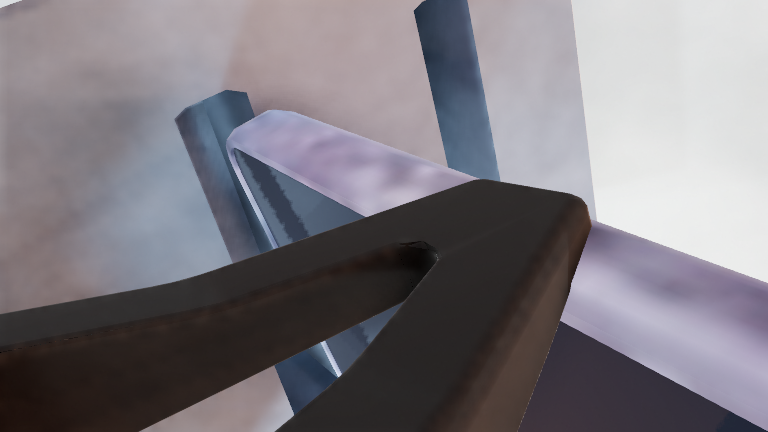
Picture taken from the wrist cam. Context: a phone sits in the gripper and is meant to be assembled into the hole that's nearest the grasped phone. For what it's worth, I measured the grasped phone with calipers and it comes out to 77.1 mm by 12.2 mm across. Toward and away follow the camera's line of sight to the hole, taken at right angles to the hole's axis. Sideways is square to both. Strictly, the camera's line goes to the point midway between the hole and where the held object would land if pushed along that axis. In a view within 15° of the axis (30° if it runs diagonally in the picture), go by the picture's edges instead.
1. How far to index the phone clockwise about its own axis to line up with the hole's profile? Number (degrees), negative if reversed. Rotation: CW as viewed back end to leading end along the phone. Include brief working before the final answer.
Across its leading end, its midline runs from [292, 289] to [338, 259]
Matched to the hole, that would run from [291, 287] to [338, 261]
So it's rolled about 5° counterclockwise
=> 5
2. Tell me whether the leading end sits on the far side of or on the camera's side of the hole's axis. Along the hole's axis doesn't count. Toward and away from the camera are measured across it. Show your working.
Leading end at [315, 274], hole at [274, 273]
Gap along the axis ≈ 4.6 mm
Pushed straight in, it lands at [304, 266]
Its miss has a component of 20.4 px away from the camera
Scale that way ≈ 3.86 px/mm
Offset = 20.4 / 3.86 = 5.3 mm
=> Far side
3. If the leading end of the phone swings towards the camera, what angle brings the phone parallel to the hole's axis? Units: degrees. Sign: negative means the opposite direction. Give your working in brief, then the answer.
If it were straight, the phone would be seen about 38° from end-on
It's seen about 33° from end-on
Its back end leans 38 - 33 = 5° towards the camera, so its leading end points away from the camera
=> 5
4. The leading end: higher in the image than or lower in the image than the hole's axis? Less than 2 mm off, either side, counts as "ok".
Higher
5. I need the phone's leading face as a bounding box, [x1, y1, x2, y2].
[222, 119, 390, 403]
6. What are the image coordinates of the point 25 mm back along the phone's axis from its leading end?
[376, 318]
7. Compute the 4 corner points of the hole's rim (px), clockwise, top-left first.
[172, 113], [242, 82], [351, 393], [300, 429]
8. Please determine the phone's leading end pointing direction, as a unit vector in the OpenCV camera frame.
[-0.51, -0.26, 0.82]
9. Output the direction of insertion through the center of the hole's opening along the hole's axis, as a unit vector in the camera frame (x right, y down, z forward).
[-0.58, -0.28, 0.77]
